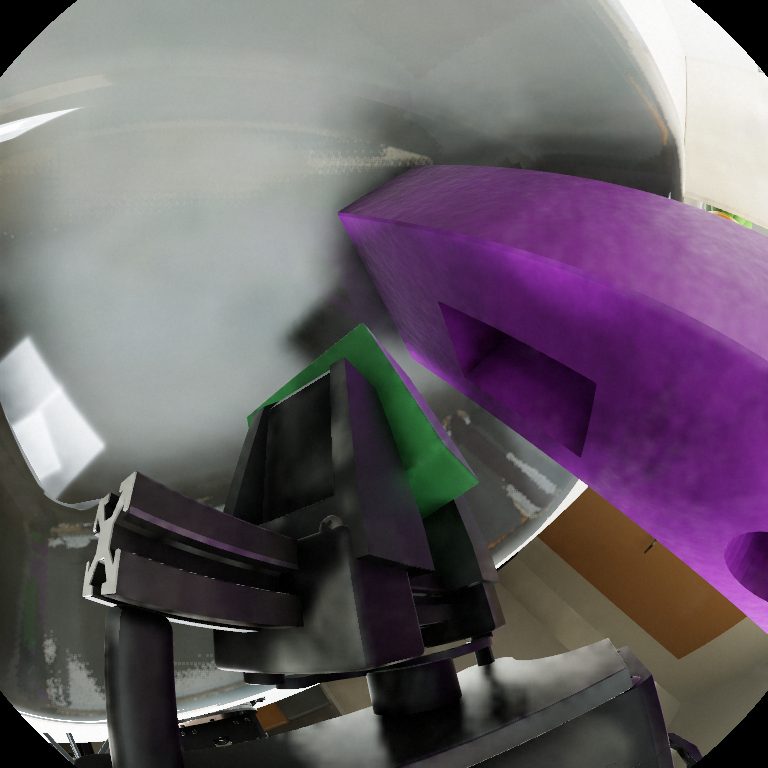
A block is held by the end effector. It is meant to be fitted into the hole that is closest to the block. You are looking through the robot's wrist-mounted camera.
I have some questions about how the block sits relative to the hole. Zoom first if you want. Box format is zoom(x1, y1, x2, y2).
zoom(300, 80, 740, 520)
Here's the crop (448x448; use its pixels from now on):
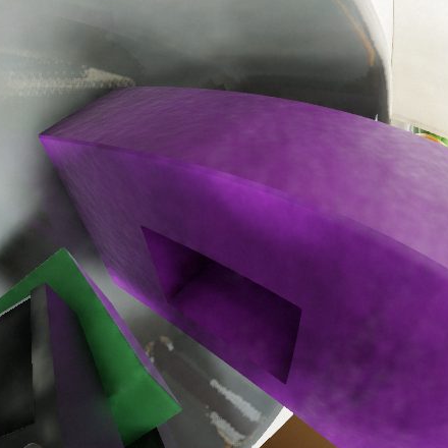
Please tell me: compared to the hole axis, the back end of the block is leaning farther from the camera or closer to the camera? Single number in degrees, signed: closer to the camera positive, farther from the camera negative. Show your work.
If it were straight, the block would be seen about 79° from end-on
It's seen about 93° from end-on
Its back end leans 93 - 79 = 14° farther from the camera, so its leading end points closer to the camera
So: -14
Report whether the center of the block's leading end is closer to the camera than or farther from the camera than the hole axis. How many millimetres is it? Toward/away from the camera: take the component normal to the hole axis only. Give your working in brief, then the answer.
Leading end at x=123, y=326, hole at x=217, y=304
Gap along the axis ≈ 19.5 mm
Pushed straight in, it lands at x=183, y=271
Its miss has a component of 1.1 px farther from the camera
Scale that way ≈ 1.82 px/mm
Offset = 1.1 / 1.82 = 0.6 mm
So: 0.6 mm farther
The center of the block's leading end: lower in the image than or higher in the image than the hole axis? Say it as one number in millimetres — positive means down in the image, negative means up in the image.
-11.1
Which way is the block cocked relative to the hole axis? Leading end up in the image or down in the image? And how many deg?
7° down
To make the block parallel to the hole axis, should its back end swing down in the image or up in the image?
Down
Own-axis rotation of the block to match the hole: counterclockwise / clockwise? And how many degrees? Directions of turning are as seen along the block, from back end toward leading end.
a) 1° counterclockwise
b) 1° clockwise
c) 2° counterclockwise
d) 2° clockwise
c
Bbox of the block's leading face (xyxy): [63, 245, 183, 409]
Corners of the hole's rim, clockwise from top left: x=139, y=224, x=302, y=309, x=285, y=385, x=167, y=302
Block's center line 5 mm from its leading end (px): x=105, y=340
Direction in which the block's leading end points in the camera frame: [0.79, -0.60, -0.12]
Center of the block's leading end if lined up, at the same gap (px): x=158, y=363
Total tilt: 16°
